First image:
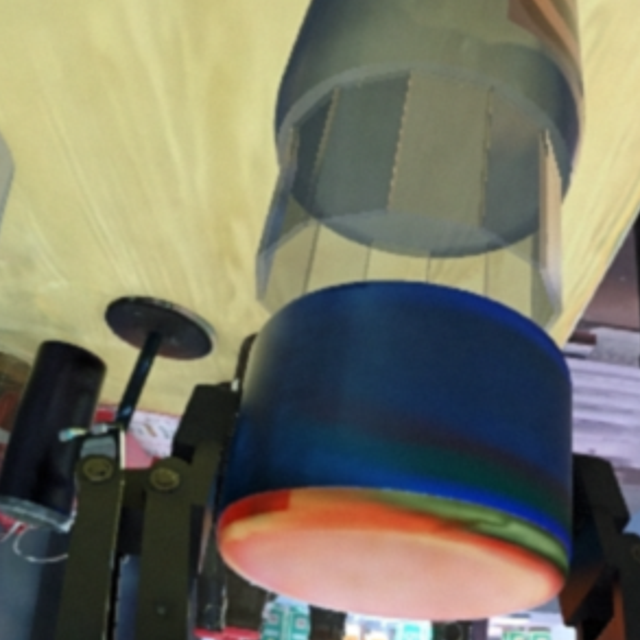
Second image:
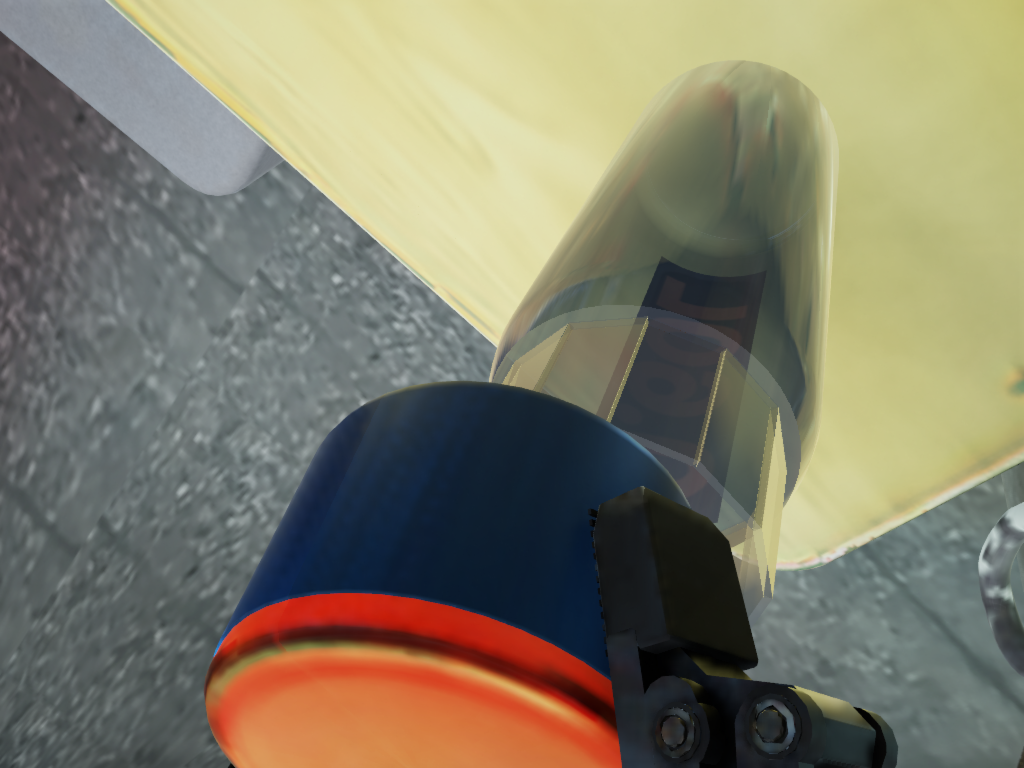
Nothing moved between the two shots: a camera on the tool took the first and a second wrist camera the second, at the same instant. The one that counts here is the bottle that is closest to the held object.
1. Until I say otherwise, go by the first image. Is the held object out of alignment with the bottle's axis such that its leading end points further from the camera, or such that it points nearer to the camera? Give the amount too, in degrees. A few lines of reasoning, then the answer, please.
If it were straight, the held object would be seen about 66° from end-on
It's seen about 59° from end-on
Its tail end leans 66 - 59 = 7° nearer to the camera, so its leading end points further from the camera
So: 7° further
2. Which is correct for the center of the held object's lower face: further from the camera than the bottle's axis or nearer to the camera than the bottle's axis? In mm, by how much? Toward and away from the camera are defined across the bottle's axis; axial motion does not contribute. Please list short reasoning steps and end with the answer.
The first image: leading end at (410, 381), bottle at (405, 307)
The second image: leading end at (500, 534), bottle at (596, 557)
Let g be the gap along the axis, d the offset away from the first image's camera, and s the offset to the right in the first image
s ≈ 2.4 mm
In the first image it looks 14.4 mm out along the axis: 0.87 g + 0.5 d - 0.01 s = 14.4
In the second image it looks -15.4 mm across the axis (right is positive): -0.88 d - 0.47 s = -15.4
Solving: g = 7.3 mm, d = 16.2 mm
So: 16.2 mm further
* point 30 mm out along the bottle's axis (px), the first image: (387, 465)
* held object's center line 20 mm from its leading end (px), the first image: (400, 474)
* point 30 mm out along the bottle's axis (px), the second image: (545, 708)
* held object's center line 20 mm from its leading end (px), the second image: (468, 639)
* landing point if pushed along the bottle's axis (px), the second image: (514, 504)
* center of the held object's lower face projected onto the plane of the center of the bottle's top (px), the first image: (413, 348)
